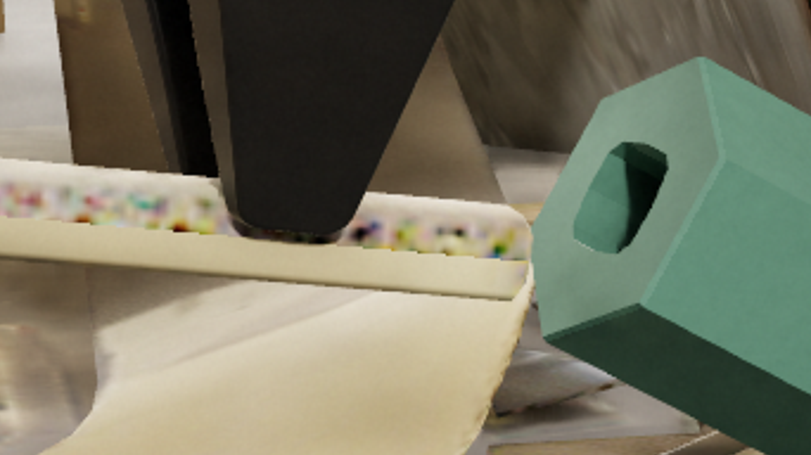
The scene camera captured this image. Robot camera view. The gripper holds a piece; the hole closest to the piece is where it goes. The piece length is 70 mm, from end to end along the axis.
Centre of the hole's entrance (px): [619, 197]
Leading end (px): [513, 253]
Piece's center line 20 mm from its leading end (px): [321, 236]
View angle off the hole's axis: 62.2°
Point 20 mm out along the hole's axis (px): [451, 106]
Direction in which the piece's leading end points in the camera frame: [0.94, 0.09, 0.32]
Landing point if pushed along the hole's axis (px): [561, 278]

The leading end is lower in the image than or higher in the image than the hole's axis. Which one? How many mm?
Lower, 9 mm

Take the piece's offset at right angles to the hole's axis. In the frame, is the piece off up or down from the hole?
down

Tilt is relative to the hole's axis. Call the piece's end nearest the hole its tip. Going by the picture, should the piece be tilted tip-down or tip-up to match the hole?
tip-down

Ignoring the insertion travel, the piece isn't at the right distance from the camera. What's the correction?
Bring it closer to the camera.

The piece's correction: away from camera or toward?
Toward the camera.
